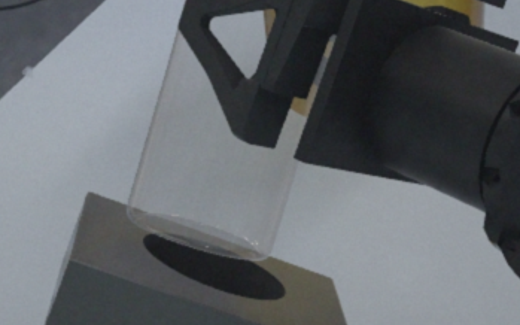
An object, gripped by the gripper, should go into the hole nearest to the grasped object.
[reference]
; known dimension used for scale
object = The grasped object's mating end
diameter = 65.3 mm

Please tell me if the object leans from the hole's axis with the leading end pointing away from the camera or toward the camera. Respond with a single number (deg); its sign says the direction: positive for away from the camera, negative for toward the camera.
-5
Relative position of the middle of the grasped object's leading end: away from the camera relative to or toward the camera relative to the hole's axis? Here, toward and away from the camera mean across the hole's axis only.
Toward
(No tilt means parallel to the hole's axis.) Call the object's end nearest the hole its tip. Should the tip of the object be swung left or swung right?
It should be swung left.
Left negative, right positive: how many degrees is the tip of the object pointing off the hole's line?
5°
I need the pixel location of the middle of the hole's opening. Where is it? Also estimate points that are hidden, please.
(214, 265)
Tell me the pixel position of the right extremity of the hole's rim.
(285, 293)
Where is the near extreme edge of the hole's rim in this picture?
(207, 285)
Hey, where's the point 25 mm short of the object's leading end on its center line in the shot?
(214, 181)
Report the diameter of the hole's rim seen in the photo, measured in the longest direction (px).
152 px
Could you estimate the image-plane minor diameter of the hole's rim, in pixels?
41 px
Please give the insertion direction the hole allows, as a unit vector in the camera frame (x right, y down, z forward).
[-0.36, 0.90, 0.23]
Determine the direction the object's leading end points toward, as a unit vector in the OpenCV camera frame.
[-0.29, 0.95, 0.15]
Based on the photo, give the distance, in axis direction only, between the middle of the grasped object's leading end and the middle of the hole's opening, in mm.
11.3 mm
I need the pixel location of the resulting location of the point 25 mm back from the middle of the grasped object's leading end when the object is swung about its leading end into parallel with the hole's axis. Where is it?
(218, 183)
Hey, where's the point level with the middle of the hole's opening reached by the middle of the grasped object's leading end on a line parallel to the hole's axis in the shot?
(188, 260)
